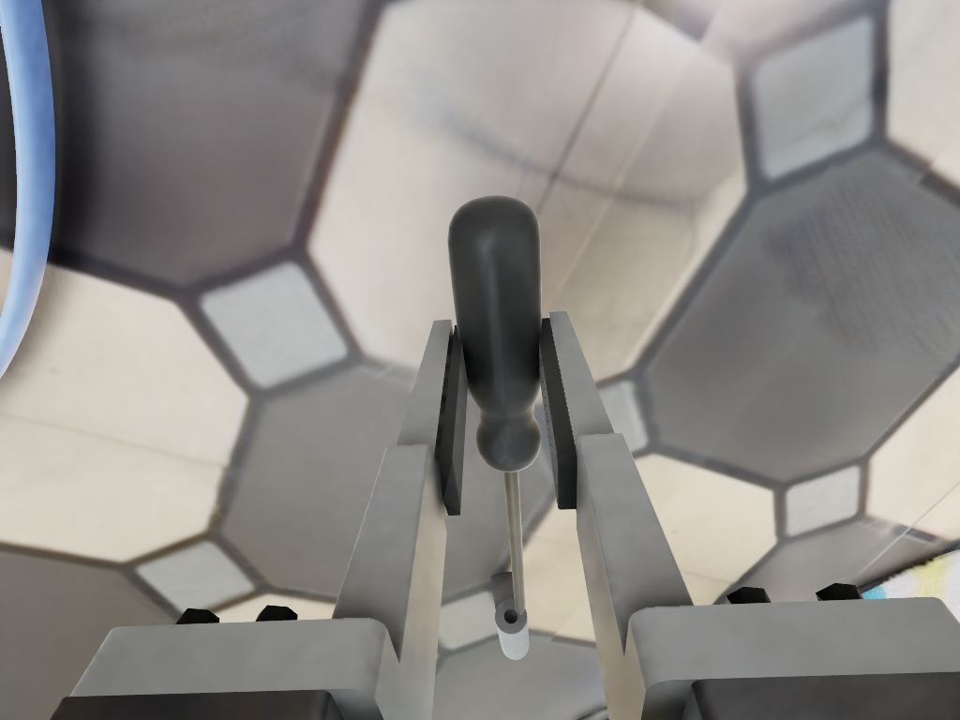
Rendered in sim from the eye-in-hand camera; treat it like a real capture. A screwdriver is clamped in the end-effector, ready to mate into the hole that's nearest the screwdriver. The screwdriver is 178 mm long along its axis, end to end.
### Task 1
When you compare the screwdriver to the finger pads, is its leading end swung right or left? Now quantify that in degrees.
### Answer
left, 1°

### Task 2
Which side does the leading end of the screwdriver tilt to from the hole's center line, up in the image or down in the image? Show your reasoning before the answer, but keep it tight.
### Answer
Leading end at [520, 613]
50 mm back along its center line: [516, 553]
If it were straight, that would be at [516, 571]
The difference has a component of 18.5 px up in the image
At about 2.95 px/mm, that's 18.5 / 2.95 = 6.3 mm
Its back end leans asin(6.3 / 50) = 7° that way, so its leading end points down in the image
Final answer: down
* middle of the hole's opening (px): [511, 616]
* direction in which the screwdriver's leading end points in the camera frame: [0.08, 0.74, 0.66]

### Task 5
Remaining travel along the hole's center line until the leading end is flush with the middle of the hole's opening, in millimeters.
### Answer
Hard to tell when looking along the axis: probably 0 to 14 mm. A look from the side would settle it.
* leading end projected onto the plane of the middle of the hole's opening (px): [521, 616]
